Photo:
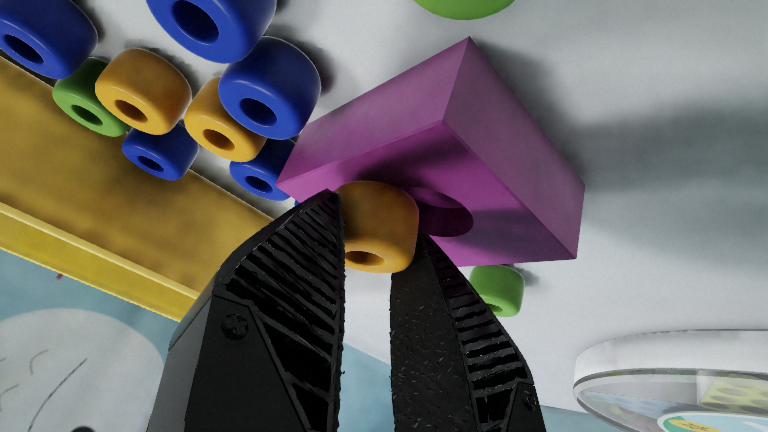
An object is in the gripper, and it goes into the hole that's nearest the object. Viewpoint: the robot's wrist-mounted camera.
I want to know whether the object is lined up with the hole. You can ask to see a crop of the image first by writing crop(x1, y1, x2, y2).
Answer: crop(210, 50, 490, 330)
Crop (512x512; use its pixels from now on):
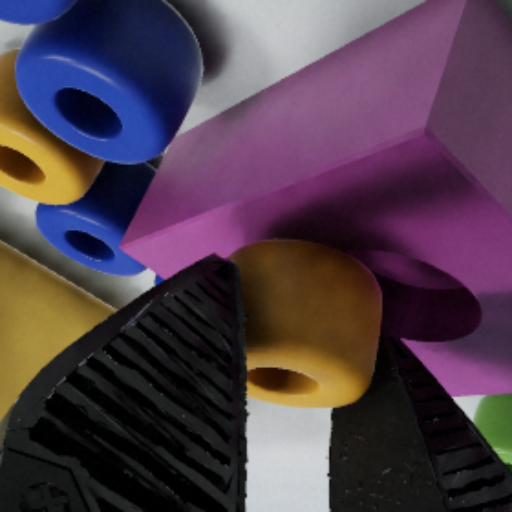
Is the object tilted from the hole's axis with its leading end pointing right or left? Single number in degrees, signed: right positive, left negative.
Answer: -9
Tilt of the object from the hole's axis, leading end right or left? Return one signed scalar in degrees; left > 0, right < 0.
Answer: 9
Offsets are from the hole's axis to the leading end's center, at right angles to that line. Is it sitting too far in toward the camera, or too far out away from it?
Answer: Too far in toward the camera
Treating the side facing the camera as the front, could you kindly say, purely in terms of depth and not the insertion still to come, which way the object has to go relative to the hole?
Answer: Toward the back
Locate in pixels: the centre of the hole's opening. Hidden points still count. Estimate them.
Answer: [396, 299]
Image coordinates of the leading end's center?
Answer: [302, 276]
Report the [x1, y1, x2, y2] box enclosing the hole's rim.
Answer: [315, 250, 482, 342]
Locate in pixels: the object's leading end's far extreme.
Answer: [295, 309]
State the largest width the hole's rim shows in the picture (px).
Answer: 172 px
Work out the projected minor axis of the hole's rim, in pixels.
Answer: 81 px
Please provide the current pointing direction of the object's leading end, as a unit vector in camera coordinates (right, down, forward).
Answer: [0.15, -0.89, 0.43]
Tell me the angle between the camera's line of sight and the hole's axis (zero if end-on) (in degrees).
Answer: 62°
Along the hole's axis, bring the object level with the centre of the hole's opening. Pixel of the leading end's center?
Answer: [307, 264]
